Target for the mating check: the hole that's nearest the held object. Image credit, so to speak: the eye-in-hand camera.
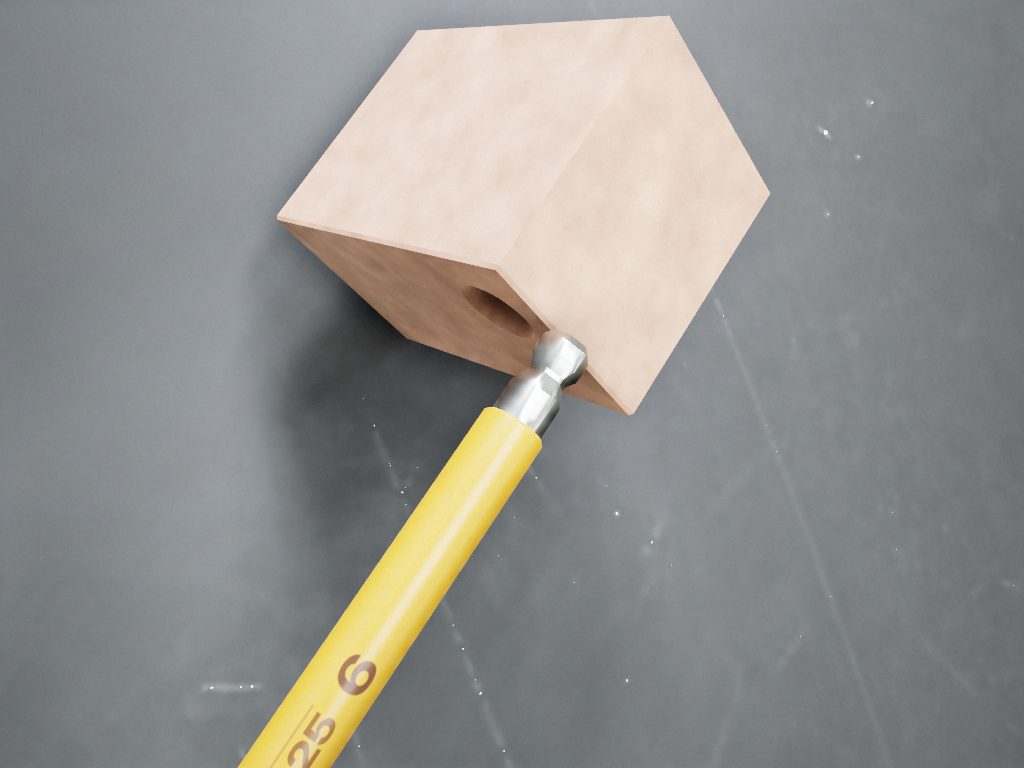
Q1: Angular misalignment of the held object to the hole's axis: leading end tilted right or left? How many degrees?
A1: Right, 1 degree

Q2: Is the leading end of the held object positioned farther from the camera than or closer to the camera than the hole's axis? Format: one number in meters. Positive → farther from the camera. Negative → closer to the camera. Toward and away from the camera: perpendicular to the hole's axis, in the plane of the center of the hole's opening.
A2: -0.009

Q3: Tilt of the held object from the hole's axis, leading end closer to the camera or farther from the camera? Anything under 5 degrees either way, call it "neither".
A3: neither

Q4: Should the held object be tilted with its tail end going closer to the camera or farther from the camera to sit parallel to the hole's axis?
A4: Farther

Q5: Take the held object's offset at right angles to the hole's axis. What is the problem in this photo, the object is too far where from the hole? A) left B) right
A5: B

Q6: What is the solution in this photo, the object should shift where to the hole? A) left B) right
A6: A

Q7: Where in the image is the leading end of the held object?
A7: (571, 342)

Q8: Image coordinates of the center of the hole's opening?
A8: (497, 312)

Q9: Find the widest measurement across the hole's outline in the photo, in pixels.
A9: 86 px

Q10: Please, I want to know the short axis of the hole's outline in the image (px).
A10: 23 px

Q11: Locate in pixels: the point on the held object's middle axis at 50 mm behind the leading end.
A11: (303, 737)

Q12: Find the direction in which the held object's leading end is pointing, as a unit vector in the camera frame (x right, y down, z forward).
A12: [0.55, -0.80, 0.25]

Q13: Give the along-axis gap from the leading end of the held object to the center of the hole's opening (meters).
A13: 0.001 m

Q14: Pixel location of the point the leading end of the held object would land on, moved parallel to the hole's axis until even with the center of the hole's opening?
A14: (574, 337)

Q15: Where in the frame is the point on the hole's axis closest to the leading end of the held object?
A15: (494, 316)
